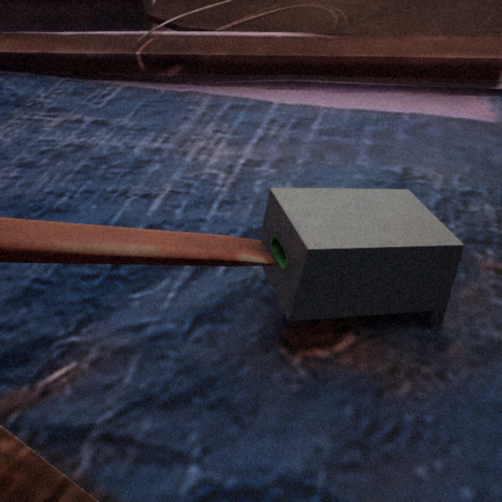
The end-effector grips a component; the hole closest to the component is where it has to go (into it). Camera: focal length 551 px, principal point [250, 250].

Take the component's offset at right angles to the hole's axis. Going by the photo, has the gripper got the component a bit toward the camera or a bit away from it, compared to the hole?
A bit toward the camera, 3.5 mm.
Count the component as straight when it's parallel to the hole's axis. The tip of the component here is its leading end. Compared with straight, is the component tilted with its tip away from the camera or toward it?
It's tilted with its tip away from the camera.
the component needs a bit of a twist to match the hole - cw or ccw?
ccw
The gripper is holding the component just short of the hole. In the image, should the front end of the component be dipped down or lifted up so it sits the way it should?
up
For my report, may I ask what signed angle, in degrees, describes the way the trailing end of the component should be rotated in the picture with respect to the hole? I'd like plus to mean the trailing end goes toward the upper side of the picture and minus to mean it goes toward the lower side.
-3.6°
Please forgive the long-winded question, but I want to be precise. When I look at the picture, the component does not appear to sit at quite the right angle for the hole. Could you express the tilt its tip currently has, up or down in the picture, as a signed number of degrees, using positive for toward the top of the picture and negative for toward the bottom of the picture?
-3.6°
